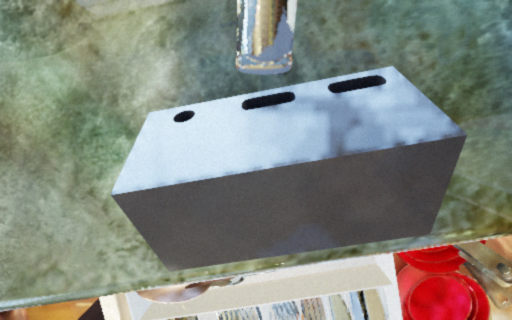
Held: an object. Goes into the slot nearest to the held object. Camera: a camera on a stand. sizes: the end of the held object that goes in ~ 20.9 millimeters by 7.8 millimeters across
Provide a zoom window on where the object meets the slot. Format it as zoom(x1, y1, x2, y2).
zoom(200, 10, 350, 160)
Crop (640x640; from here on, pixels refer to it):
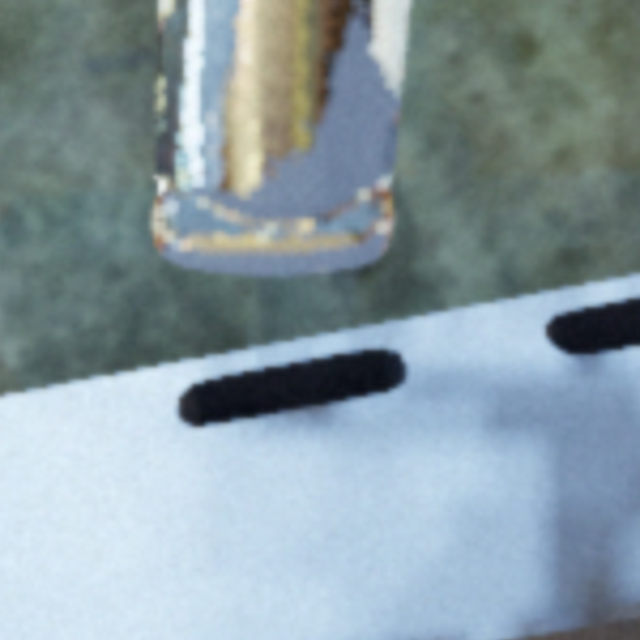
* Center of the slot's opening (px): (290, 386)
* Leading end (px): (271, 263)
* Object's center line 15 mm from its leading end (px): (281, 90)
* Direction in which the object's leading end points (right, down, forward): [-0.03, 0.69, 0.72]
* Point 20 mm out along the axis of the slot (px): (254, 177)
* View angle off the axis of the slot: 61.6°
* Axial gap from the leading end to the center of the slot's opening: 12.5 mm
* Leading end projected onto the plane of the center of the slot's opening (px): (292, 387)
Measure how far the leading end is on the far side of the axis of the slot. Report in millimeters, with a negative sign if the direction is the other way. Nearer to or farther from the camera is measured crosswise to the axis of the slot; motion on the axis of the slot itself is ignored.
-0.3
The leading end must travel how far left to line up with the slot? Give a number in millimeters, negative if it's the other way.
0.2
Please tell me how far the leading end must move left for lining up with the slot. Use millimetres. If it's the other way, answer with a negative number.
0.2
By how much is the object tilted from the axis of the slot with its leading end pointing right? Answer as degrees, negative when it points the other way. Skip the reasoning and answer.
-11.9
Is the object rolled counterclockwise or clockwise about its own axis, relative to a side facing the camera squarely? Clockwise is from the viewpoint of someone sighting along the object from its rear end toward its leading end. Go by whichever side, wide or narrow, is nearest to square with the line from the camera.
Counterclockwise
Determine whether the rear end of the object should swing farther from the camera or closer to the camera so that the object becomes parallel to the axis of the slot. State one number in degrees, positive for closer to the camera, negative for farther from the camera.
-6.6
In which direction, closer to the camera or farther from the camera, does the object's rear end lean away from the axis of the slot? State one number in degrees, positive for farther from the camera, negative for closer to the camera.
-6.6
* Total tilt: 13.6°
